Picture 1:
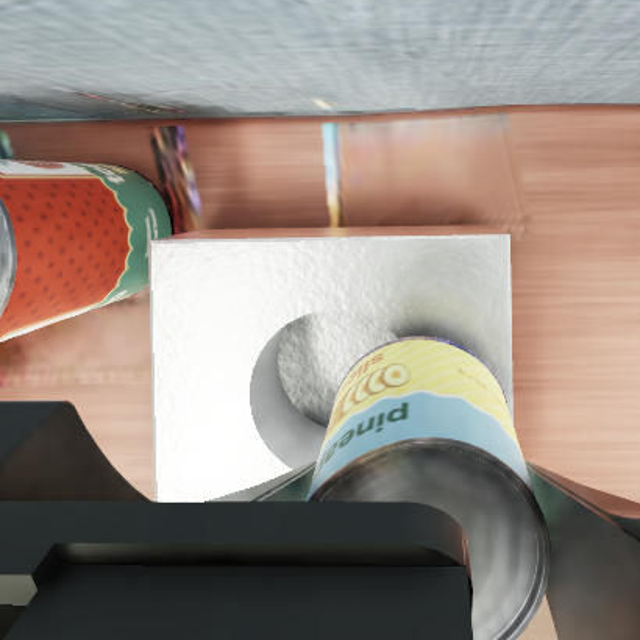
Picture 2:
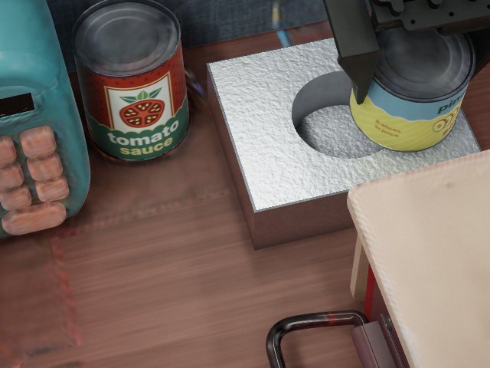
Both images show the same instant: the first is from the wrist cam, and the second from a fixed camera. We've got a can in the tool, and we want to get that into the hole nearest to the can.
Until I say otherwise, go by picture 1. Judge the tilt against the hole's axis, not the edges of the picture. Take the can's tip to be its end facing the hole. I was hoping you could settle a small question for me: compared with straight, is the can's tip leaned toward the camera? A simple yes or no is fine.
Yes

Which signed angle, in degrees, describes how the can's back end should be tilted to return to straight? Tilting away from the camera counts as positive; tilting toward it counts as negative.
-7°

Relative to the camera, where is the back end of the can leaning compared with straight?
Away from the camera

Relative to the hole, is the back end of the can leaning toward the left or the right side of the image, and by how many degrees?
Toward the right side, 2 degrees

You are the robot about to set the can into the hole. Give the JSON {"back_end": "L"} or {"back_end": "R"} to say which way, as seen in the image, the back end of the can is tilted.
{"back_end": "R"}

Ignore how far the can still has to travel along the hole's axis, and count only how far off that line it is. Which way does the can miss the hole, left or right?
right

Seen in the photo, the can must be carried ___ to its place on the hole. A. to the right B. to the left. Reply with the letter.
B

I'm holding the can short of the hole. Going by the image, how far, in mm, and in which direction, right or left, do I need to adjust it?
33.4 mm, left
